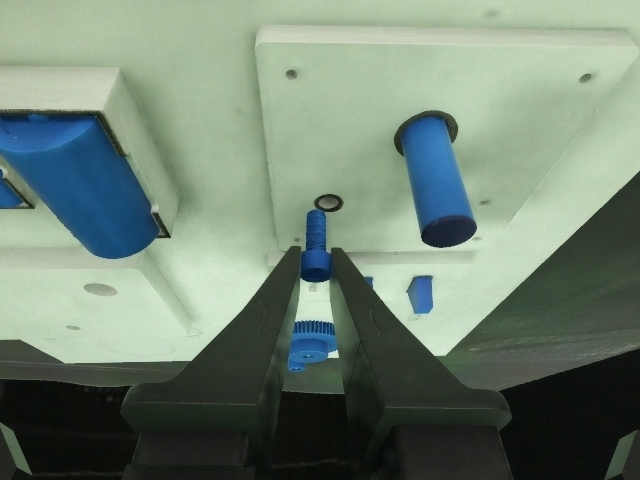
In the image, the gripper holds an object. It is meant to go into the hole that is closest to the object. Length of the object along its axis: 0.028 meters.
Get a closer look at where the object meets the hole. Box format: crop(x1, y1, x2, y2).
crop(260, 170, 380, 290)
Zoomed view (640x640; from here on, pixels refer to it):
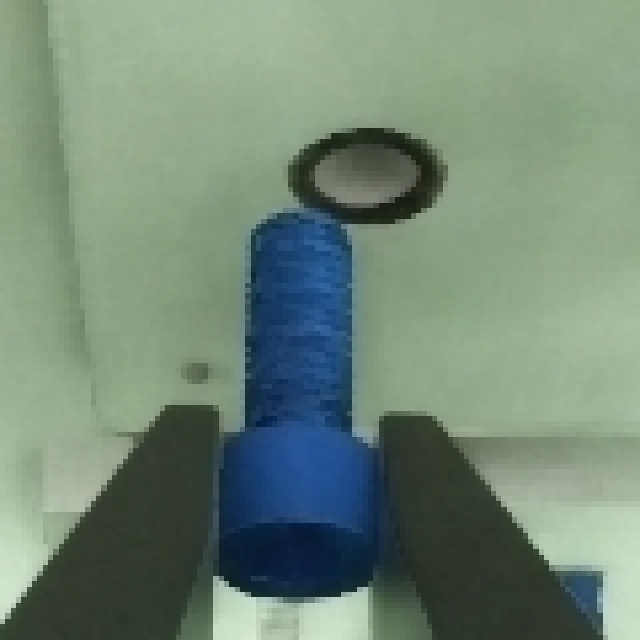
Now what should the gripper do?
Swing the object's back end 2° to the right, pivoting on its leading end. Shift the object 5 mm to the right and 4 mm further from the camera. Then slide it straight in.
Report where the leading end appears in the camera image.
[300, 241]
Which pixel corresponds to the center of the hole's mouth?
[366, 179]
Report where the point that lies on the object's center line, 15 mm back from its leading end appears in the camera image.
[298, 407]
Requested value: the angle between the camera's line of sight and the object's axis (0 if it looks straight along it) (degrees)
53
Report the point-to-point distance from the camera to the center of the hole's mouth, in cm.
16.6 cm
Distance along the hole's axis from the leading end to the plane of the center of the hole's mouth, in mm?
9 mm
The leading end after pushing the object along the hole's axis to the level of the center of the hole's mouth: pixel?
[297, 147]
